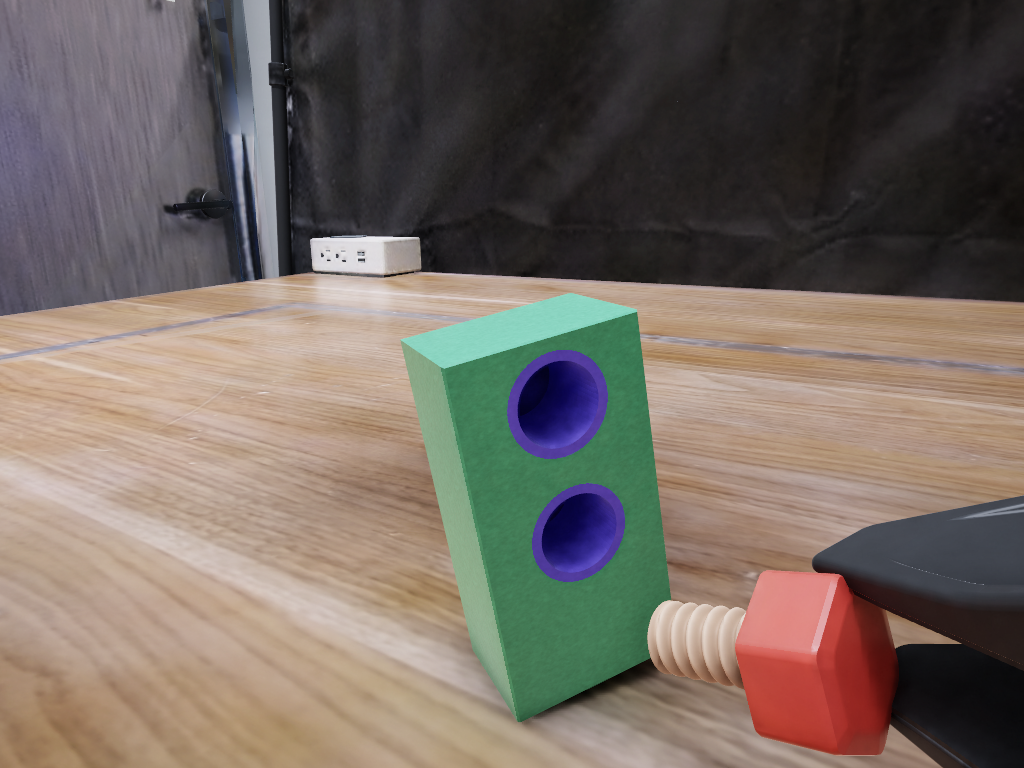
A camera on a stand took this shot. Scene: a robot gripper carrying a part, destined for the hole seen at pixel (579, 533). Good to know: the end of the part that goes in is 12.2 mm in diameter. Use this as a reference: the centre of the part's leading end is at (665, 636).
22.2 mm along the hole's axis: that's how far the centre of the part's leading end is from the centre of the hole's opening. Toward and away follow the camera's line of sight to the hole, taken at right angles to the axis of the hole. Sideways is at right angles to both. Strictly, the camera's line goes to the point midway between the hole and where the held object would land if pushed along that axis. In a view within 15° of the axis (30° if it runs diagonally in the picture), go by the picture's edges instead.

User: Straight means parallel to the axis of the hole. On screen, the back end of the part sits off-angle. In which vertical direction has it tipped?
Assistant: Up

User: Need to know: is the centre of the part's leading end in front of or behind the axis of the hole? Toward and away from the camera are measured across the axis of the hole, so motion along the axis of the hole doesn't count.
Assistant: behind

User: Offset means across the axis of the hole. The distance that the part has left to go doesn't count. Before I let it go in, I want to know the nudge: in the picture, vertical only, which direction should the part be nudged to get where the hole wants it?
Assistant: Up

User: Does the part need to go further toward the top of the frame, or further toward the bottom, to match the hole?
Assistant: Further toward the top
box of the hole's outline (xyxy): [541, 493, 616, 572]
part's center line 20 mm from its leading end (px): (770, 651)
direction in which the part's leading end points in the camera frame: [-0.65, 0.14, 0.74]
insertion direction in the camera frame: [-0.40, -0.23, 0.89]
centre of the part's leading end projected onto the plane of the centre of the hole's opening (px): (600, 576)
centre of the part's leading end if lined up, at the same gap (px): (644, 588)
